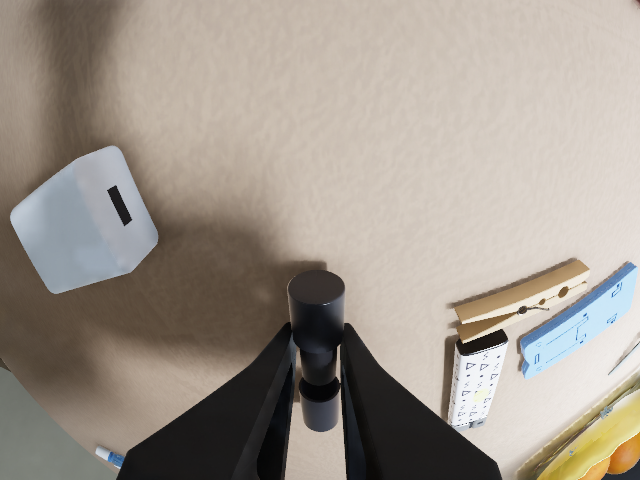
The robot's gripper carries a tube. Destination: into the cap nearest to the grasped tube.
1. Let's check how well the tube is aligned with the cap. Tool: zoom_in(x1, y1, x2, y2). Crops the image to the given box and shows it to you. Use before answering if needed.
zoom_in(220, 240, 390, 410)
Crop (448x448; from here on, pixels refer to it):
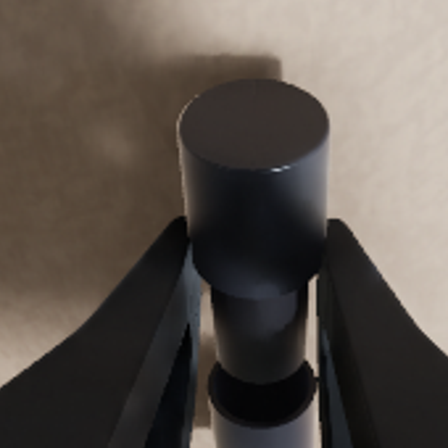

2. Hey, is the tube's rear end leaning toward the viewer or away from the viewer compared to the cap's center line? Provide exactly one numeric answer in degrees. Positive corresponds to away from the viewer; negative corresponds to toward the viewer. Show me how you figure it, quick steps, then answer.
Leading end at x=261, y=347
30 mm back along its center line: x=256, y=205
If it were straight, that would be at x=254, y=201
The difference has a component of 4.0 px toward the viewer
At about 5.34 px/mm, that's 4.0 / 5.34 = 0.7 mm
Its rear end leans asin(0.7 / 30) = 1° that way, so its leading end points away from the viewer
=> -1

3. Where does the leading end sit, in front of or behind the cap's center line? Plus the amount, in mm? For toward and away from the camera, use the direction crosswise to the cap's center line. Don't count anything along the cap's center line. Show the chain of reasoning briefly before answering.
Leading end at x=261, y=347, cap at x=261, y=383
Gap along the axis ≈ 11.9 mm
Pushed straight in, it lands at x=263, y=390
Its miss has a component of 7.5 px toward the viewer
Scale that way ≈ 4.95 px/mm
Offset = 7.5 / 4.95 = 1.5 mm
=> in front, 1.5 mm

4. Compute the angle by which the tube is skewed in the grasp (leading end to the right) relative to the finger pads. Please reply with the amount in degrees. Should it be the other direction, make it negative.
1
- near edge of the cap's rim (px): x=263, y=422
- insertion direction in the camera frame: [0.03, 0.89, 0.46]
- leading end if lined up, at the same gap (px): x=259, y=339
